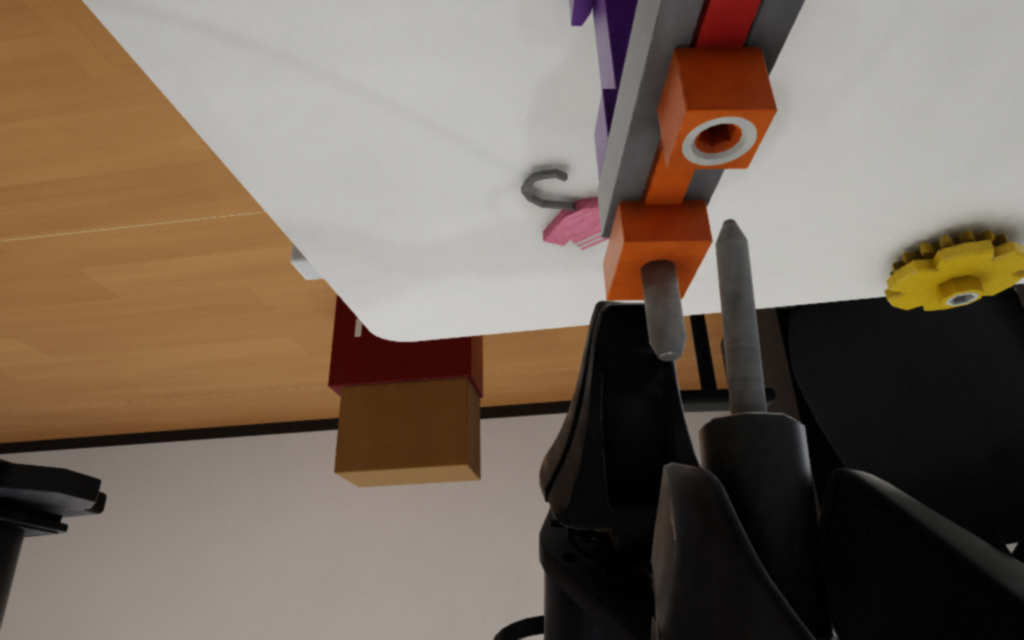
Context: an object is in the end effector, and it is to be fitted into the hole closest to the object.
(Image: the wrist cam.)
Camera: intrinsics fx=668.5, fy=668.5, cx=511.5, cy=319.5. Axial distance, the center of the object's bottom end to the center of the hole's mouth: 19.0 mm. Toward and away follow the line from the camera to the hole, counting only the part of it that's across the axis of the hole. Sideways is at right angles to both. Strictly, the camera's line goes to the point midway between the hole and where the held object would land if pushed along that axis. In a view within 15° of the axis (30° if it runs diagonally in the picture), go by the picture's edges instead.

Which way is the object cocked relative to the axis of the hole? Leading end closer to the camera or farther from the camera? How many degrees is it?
Closer, 2°
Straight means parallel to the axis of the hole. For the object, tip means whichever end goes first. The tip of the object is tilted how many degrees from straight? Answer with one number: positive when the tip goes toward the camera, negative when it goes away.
+2°
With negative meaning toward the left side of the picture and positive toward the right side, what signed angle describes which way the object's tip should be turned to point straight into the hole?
-5°
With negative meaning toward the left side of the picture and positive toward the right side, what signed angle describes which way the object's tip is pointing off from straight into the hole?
+5°
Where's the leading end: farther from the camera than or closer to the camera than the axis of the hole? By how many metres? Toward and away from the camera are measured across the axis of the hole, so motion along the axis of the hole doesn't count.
Farther, 0.0002 m
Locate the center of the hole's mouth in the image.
[718, 142]
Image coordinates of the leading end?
[729, 220]
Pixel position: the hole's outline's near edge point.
[715, 126]
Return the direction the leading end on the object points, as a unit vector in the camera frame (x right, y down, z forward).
[0.03, -0.93, 0.38]
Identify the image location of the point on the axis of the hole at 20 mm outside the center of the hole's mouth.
[735, 223]
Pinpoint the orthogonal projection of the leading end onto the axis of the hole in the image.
[734, 218]
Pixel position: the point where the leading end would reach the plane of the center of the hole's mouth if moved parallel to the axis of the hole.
[713, 144]
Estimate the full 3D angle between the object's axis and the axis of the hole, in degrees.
5°
